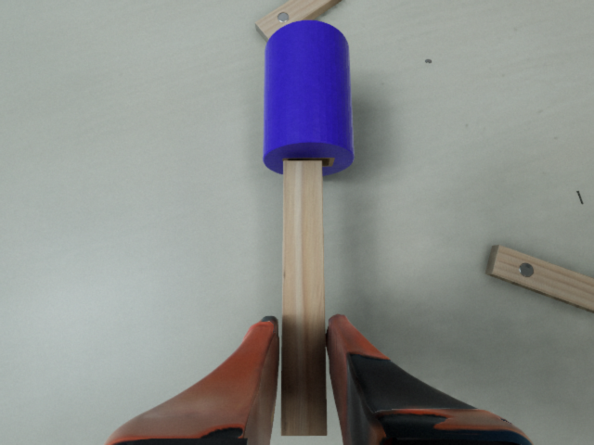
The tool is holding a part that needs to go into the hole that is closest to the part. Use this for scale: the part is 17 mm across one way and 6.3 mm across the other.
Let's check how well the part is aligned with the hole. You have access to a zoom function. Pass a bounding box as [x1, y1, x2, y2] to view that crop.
[200, 110, 380, 290]
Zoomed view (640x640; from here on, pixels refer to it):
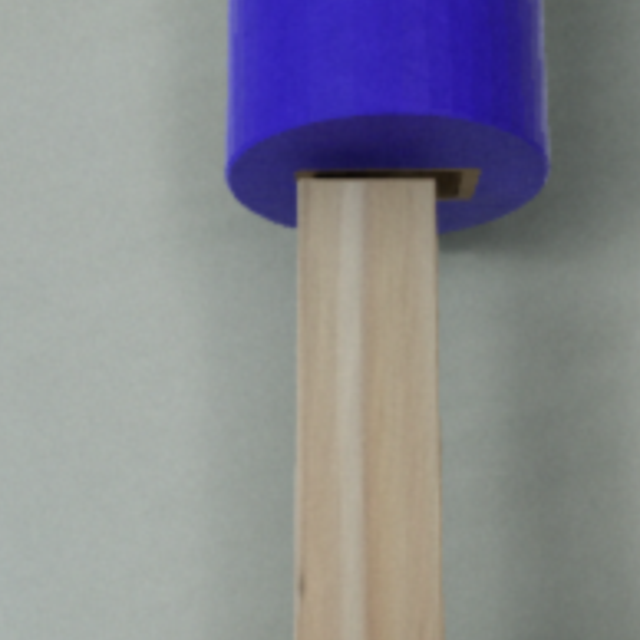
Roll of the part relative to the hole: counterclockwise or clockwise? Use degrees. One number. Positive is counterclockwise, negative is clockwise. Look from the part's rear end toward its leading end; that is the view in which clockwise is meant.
0
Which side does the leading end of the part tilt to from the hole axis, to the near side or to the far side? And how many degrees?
1° to the far side
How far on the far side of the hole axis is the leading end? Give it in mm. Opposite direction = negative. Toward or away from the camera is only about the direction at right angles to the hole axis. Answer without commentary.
-6
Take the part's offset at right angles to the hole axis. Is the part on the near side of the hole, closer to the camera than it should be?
Yes
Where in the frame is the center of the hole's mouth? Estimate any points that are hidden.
(386, 185)
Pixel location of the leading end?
(366, 186)
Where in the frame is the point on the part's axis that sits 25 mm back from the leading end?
(367, 380)
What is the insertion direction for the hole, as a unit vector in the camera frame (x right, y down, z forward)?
[-0.01, -0.98, 0.18]
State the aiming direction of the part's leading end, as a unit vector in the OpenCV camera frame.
[0.00, -0.98, 0.19]
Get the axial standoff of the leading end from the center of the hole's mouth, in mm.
3
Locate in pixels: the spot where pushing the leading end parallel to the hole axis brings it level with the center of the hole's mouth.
(366, 166)
